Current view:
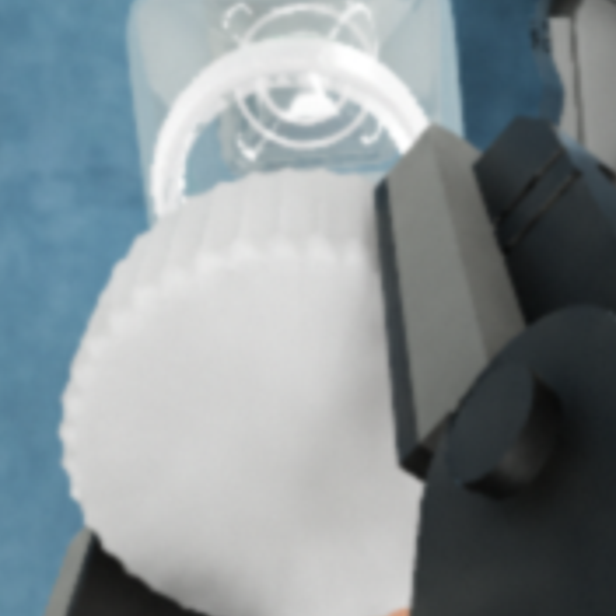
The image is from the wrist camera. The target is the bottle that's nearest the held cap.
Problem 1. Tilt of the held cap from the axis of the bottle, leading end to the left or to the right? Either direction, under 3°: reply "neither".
neither
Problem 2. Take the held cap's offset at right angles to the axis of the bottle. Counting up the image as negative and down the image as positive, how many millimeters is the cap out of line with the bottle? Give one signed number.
+7.9 mm
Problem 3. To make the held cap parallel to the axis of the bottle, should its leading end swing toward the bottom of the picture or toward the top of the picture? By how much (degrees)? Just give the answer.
down, 12°
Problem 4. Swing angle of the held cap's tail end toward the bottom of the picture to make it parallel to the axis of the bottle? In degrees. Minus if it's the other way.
-12
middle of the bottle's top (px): (295, 202)
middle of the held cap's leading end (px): (305, 357)
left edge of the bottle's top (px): (162, 204)
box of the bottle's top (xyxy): [163, 72, 424, 329]
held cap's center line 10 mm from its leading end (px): (300, 426)
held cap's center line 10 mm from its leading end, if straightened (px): (304, 401)
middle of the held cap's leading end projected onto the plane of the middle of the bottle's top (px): (307, 268)
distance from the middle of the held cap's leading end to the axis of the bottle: 8.0 mm
